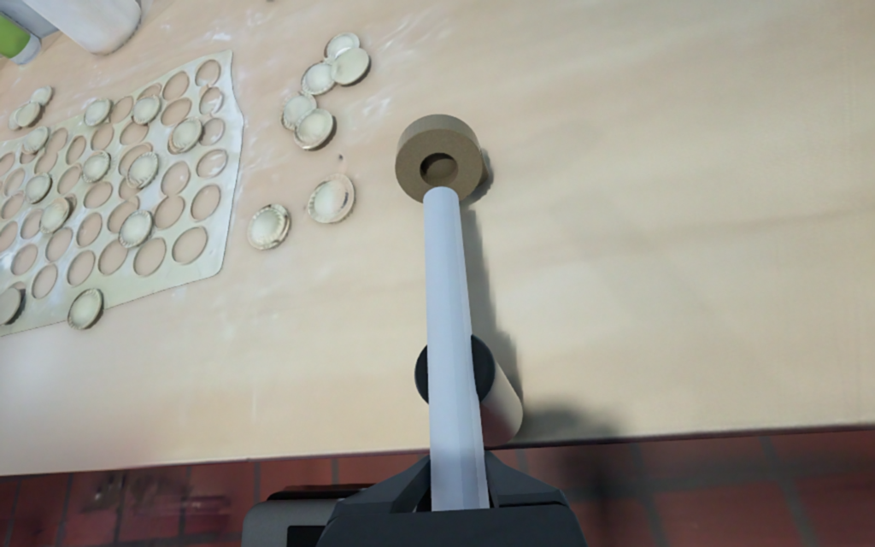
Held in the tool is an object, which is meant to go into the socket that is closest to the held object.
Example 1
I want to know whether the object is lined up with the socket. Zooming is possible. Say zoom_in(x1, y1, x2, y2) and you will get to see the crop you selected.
zoom_in(310, 130, 500, 320)
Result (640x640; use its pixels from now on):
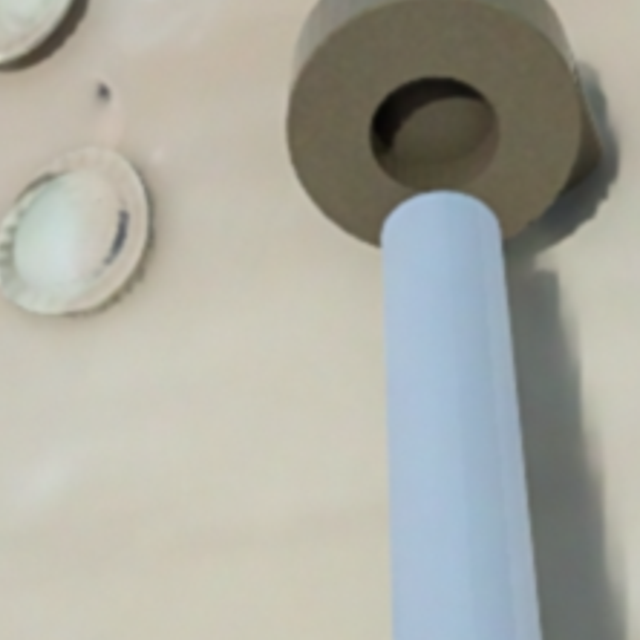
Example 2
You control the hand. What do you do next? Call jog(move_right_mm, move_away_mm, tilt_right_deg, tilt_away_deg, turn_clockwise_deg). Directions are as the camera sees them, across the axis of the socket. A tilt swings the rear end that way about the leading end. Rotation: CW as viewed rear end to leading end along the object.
jog(-0.2, -2.8, -1, -9, 0)
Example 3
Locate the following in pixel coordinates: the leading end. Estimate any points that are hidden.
(440, 235)
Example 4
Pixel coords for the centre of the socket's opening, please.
(434, 136)
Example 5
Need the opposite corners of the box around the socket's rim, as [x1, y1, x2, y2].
[369, 77, 499, 192]
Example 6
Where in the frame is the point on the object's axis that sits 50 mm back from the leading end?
(453, 427)
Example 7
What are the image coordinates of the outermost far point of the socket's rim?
(437, 192)
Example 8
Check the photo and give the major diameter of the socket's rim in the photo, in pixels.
130 px
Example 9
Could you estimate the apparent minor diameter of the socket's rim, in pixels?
115 px
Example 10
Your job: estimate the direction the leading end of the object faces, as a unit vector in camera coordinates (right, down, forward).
[-0.04, -0.81, 0.58]
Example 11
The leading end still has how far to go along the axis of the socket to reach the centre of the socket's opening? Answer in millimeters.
33 mm
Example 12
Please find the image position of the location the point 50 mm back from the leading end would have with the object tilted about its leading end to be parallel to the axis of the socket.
(449, 398)
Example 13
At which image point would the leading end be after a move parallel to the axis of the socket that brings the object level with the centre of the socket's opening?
(436, 147)
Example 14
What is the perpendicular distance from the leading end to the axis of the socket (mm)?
3 mm
